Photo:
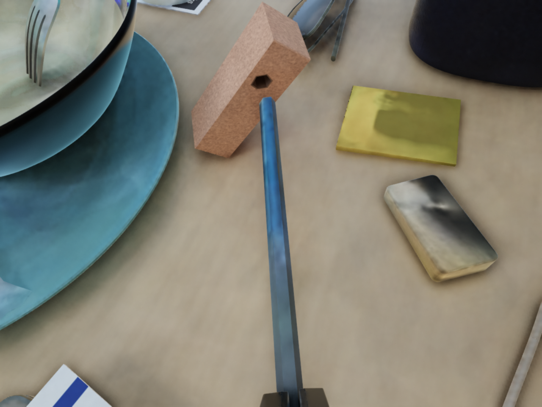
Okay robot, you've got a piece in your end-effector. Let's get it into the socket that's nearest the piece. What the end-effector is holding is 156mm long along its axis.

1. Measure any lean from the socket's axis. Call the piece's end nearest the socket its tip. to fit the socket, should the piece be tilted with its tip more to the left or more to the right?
left
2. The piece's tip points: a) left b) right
b
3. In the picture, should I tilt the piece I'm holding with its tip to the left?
Yes
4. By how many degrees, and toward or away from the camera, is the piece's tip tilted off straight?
3.5 degrees, away from the camera.
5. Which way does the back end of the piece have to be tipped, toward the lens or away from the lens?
Away from the lens
